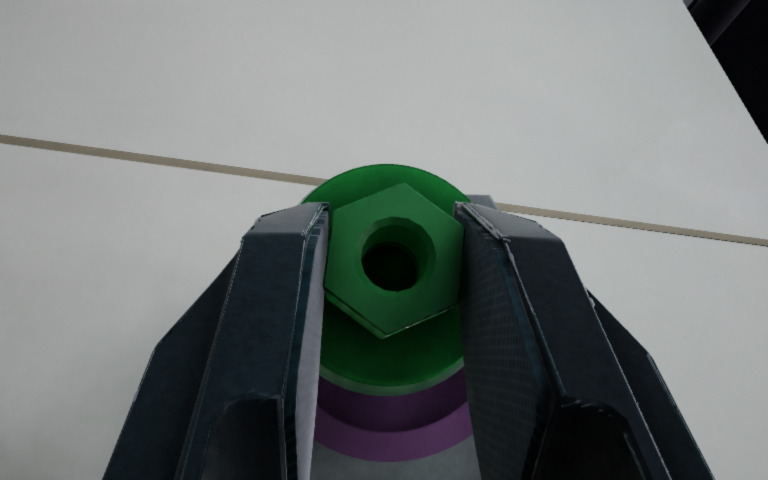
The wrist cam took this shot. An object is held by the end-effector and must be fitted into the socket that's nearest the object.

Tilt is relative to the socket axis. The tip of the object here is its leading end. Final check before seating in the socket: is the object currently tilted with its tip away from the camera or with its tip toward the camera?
It is tilted with its tip 22° away from the camera.

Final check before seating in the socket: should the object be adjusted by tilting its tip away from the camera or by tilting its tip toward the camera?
It should be adjusted by tilting its tip 22° toward the camera.

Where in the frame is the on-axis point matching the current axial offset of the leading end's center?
(379, 287)

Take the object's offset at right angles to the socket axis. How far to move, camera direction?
1.6 mm toward the camera.

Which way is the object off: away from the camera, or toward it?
away

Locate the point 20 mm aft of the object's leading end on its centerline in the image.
(394, 258)

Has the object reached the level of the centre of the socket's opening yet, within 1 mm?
No

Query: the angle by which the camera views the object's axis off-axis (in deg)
9°

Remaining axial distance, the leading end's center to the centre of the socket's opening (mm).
16.7 mm

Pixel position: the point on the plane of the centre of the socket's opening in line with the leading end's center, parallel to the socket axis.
(397, 313)

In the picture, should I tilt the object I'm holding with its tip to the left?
No

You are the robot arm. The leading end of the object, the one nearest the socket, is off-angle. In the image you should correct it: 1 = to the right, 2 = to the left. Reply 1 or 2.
1

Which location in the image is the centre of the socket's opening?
(391, 323)

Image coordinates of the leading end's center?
(386, 277)
